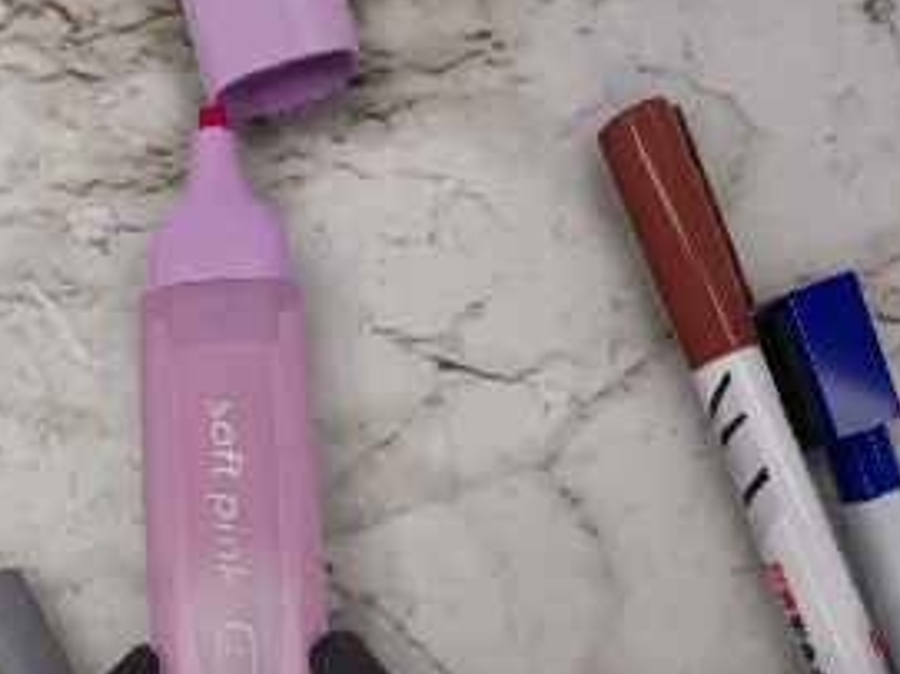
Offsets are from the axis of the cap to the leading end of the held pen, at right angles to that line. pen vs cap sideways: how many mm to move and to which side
12 mm, right

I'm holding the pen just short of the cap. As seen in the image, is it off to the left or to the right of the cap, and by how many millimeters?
To the left, 12 mm

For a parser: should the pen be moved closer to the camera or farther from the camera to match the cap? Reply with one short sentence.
It should be moved farther from the camera.

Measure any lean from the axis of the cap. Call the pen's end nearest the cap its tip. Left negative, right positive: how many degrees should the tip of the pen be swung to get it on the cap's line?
-11°

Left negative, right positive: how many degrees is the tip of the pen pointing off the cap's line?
11°

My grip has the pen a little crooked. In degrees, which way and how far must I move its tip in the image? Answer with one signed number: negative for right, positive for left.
11°

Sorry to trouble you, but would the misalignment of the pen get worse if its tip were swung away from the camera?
Yes

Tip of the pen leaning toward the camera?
No

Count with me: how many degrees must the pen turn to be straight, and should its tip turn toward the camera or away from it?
9 degrees, toward the camera.
